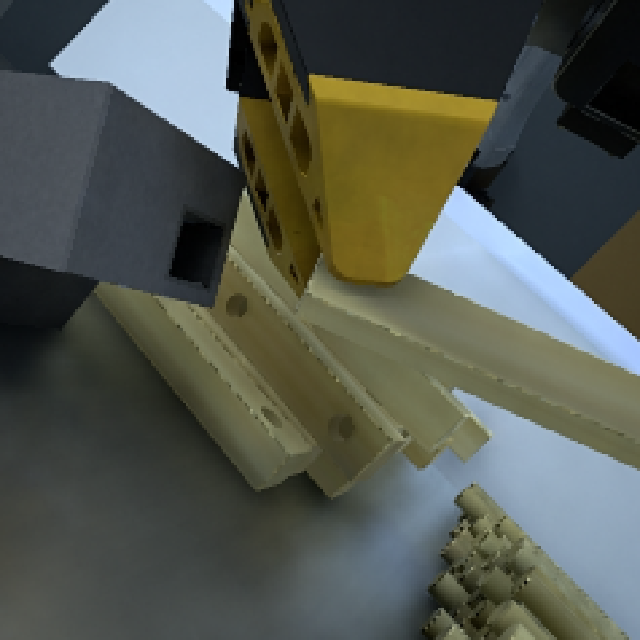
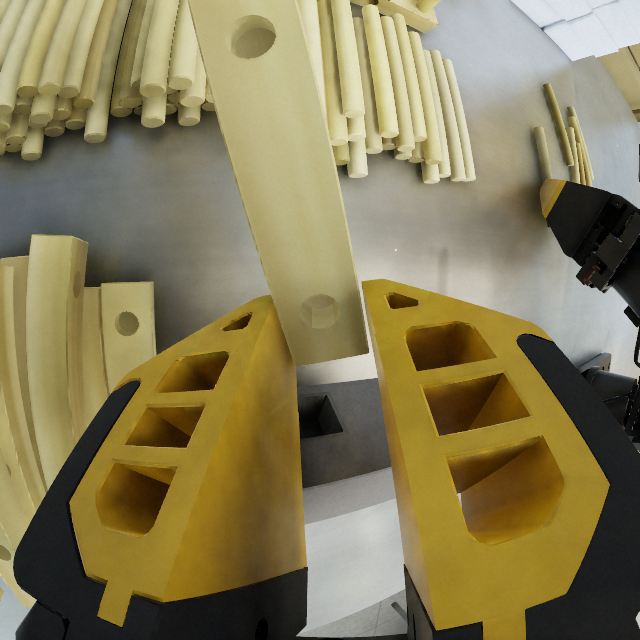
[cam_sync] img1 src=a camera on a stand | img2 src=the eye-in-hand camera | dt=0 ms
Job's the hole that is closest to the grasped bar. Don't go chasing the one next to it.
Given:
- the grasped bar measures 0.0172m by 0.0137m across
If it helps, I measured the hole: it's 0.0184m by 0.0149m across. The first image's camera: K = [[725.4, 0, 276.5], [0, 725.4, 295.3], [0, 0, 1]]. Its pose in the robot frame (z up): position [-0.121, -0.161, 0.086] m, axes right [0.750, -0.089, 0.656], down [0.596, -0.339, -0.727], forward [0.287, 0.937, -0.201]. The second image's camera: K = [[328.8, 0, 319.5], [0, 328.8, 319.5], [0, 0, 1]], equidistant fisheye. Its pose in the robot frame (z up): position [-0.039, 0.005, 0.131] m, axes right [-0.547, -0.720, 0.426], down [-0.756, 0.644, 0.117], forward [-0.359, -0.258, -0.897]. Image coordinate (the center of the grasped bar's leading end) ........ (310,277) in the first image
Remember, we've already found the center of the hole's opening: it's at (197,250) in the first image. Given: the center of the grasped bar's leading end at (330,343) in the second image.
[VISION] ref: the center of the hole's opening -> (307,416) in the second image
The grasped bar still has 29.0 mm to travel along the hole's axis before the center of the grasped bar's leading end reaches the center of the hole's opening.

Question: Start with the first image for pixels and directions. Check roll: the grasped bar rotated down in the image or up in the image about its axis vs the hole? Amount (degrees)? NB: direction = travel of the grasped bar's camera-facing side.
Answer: up, 18°
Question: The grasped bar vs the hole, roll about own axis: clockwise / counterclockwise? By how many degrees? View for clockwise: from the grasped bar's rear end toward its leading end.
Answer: clockwise, 18°
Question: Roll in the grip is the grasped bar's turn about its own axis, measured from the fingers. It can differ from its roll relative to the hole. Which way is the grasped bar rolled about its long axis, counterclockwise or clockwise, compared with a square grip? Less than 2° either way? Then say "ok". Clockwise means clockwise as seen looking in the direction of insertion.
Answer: counterclockwise
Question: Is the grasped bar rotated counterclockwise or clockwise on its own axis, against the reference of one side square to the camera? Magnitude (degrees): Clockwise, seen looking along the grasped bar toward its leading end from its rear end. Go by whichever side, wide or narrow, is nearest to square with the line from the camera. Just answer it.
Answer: clockwise, 20°
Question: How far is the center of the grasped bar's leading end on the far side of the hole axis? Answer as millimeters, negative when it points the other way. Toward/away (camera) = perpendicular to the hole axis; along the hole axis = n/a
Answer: 0.3
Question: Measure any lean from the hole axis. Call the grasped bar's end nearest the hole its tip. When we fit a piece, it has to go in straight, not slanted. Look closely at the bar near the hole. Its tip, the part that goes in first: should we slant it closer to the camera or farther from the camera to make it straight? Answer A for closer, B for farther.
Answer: B
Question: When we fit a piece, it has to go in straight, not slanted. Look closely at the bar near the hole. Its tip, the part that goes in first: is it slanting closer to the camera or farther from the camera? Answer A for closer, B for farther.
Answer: A
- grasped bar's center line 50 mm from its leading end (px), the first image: (523,372)
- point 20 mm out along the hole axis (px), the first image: (274,266)
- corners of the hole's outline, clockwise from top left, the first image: (185,210), (223,228), (208,287), (168,275)
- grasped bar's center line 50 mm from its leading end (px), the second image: (276,126)
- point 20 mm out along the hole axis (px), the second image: (323,370)
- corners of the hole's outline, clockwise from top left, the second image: (271,400), (326,394), (343,431), (284,441)
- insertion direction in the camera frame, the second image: [-0.24, 0.79, 0.56]
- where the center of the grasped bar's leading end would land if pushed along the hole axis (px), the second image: (305,415)
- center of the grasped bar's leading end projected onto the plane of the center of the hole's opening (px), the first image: (197,253)
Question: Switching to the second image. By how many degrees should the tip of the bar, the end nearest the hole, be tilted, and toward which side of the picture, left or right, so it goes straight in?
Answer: 25° to the left
